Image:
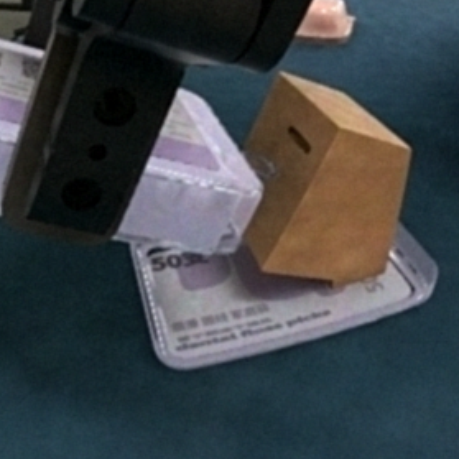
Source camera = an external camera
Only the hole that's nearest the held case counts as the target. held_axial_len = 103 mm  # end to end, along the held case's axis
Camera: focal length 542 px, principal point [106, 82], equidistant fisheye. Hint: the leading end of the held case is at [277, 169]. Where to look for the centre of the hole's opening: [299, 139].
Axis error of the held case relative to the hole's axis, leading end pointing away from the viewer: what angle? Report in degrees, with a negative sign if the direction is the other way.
-1
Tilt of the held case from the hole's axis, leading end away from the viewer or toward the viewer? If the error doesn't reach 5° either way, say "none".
none
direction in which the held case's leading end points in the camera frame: [0.94, 0.25, 0.22]
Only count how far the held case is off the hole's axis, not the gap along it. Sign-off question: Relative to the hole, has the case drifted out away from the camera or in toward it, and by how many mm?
Out away from the camera, 4.0 mm
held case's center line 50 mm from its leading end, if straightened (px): [103, 126]
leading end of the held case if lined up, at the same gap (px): [293, 138]
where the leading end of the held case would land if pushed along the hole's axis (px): [282, 170]
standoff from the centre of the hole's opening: 1.8 mm
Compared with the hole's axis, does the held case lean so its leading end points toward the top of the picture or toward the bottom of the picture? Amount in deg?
up, 1°
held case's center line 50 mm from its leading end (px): [102, 128]
